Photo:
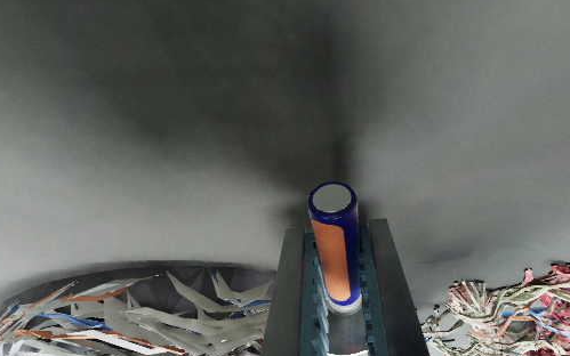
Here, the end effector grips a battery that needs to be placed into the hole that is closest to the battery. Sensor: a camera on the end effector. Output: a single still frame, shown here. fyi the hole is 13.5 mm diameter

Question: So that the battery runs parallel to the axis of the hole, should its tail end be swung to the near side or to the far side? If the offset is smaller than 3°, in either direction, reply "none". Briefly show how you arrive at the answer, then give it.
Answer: If it were straight, the battery would be seen about 24° from end-on
It's seen about 26° from end-on
Its tail end leans 26 - 24 = 2° to the far side, so its leading end points to the near side
Final answer: none
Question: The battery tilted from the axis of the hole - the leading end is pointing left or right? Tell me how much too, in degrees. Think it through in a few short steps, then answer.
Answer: Leading end at (345,297)
30 mm back along its center line: (337,239)
If it were straight, that would be at (327,245)
The difference has a component of 11.6 px right
At about 4.27 px/mm, that's 11.6 / 4.27 = 2.7 mm
Its tail end leans asin(2.7 / 30) = 5° that way, so its leading end points left
Final answer: 5° left
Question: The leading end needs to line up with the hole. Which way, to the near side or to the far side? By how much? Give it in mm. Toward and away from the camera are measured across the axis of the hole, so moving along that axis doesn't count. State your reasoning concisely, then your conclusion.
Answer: Leading end at (345,297), hole at (345,293)
Gap along the axis ≈ 0.5 mm
Pushed straight in, it lands at (345,298)
Its miss has a component of 4.8 px to the near side
Scale that way ≈ 3.14 px/mm
Offset = 4.8 / 3.14 = 1.5 mm
Final answer: 1.5 mm to the far side
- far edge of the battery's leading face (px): (340,283)
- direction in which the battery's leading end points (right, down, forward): [0.05, 0.74, 0.67]
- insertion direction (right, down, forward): [0.13, 0.70, 0.70]
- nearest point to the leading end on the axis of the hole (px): (344,292)
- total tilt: 5°
